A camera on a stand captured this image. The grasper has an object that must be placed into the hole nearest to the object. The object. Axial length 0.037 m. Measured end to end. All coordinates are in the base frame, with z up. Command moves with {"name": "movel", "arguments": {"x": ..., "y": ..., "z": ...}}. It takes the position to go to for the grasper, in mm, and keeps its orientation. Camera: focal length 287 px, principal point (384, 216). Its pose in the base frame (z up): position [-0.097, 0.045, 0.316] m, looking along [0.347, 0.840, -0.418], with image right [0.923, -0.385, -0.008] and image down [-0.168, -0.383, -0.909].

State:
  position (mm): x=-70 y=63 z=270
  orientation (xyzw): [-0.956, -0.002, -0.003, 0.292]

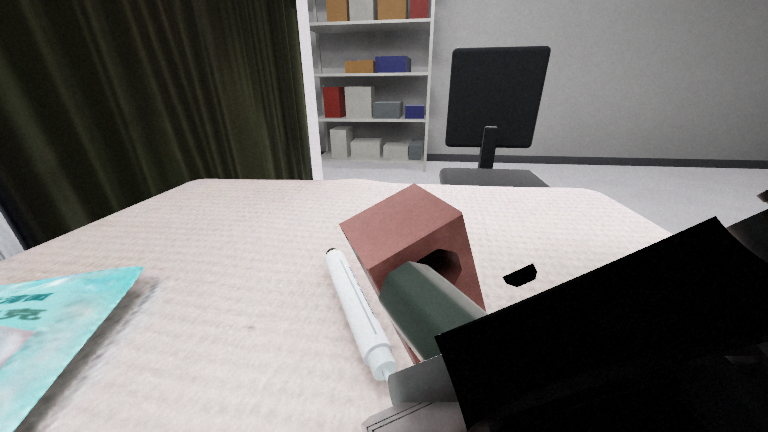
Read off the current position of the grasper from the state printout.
x=-70 y=63 z=270
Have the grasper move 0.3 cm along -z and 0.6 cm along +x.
{"name": "movel", "arguments": {"x": -64, "y": 63, "z": 267}}
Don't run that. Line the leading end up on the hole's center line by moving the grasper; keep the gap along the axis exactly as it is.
{"name": "movel", "arguments": {"x": -61, "y": 63, "z": 270}}
